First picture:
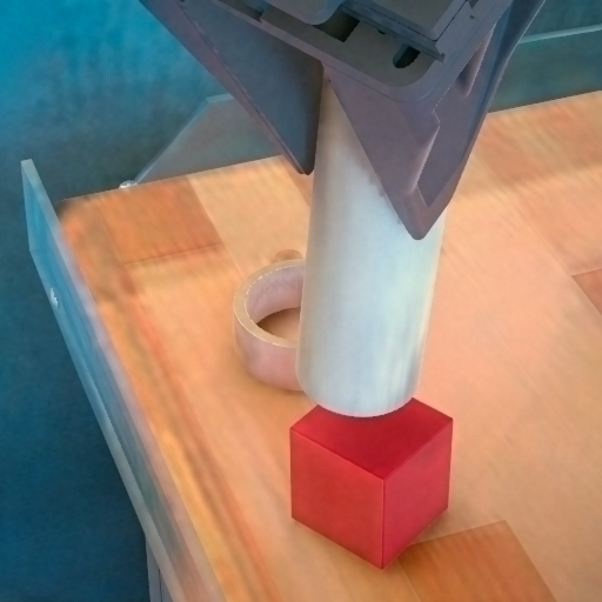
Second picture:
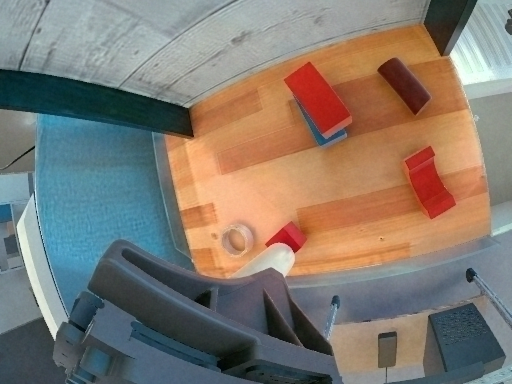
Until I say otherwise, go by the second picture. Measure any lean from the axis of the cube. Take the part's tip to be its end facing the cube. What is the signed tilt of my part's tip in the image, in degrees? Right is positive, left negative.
-3°
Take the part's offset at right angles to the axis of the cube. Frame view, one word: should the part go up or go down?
up
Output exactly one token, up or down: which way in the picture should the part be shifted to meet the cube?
up
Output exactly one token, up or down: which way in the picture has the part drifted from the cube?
down
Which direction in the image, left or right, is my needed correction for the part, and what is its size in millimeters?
Left, 4 mm
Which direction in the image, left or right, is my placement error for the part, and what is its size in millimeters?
Right, 4 mm
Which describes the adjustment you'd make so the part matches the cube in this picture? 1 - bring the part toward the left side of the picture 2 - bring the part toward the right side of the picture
1
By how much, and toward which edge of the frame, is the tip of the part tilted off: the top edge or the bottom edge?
4° toward the bottom edge
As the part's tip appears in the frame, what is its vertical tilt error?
Tip tilted down
